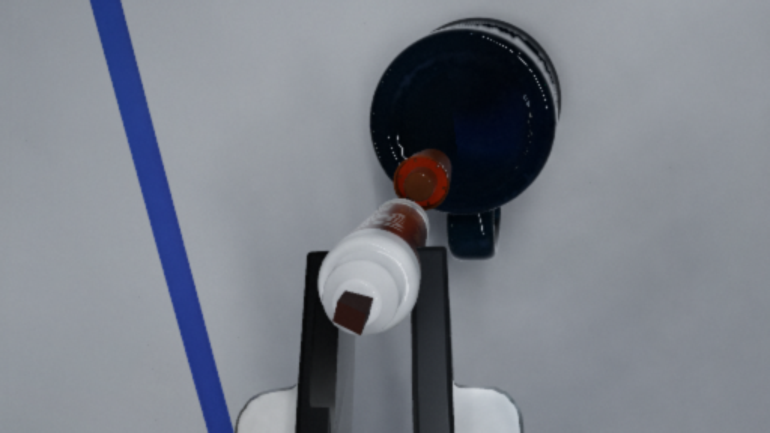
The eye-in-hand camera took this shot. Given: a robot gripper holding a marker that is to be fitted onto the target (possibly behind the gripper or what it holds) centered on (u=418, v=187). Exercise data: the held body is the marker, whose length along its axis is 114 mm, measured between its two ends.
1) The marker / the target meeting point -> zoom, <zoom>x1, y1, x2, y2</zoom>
<zoom>310, 170, 480, 340</zoom>
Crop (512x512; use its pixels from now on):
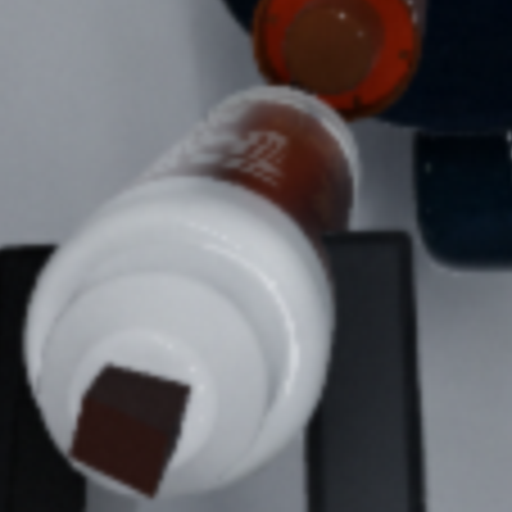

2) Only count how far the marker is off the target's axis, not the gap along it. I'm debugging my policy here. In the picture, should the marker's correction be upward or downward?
Upward

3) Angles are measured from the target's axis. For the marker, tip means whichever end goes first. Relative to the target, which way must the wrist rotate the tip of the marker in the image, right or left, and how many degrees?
Right, 7.6 degrees

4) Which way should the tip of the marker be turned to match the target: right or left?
Right

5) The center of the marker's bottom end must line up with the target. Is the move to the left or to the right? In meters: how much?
0.003 m right

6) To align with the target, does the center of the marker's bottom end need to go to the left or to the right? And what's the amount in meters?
0.003 m right

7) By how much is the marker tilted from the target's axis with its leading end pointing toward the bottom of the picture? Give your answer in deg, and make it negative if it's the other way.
11.9
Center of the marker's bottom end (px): (273, 172)
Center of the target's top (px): (326, 52)
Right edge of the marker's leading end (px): (360, 177)
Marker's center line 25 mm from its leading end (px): (256, 203)
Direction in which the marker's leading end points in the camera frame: [0.09, -0.09, 0.99]
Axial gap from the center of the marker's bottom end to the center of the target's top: 0.015 m
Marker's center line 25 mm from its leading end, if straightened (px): (218, 256)
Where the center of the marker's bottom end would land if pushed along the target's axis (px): (301, 130)
